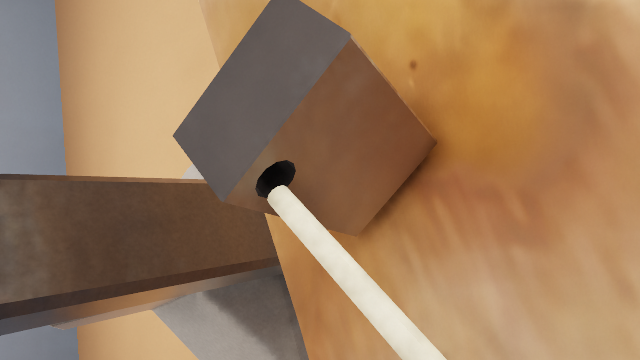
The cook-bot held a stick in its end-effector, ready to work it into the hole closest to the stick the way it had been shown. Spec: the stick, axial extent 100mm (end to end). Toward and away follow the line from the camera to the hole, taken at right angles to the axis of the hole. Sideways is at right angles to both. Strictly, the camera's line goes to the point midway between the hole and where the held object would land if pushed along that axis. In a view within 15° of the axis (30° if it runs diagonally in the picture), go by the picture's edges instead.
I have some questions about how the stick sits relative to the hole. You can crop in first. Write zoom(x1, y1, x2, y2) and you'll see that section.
zoom(190, 100, 390, 300)
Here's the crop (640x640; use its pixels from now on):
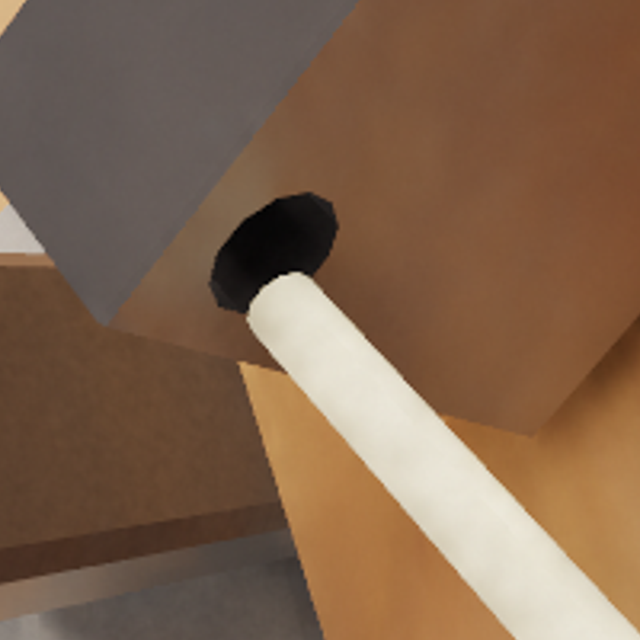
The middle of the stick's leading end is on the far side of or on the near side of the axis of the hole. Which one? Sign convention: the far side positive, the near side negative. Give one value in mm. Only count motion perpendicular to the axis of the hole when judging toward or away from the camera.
2.4
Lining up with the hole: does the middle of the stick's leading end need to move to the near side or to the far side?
Near side
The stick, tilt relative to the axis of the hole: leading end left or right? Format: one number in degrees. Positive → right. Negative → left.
-1
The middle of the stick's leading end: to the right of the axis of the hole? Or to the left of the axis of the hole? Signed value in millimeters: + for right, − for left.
-1.8
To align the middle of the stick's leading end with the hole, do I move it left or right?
Right
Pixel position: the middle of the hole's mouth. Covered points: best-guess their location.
(275, 254)
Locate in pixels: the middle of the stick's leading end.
(280, 303)
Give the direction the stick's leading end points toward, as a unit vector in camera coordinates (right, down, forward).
[-0.60, -0.59, 0.54]
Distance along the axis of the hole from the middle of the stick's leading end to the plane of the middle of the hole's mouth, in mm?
1.3 mm
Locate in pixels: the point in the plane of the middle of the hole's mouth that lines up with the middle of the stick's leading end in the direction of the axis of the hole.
(268, 290)
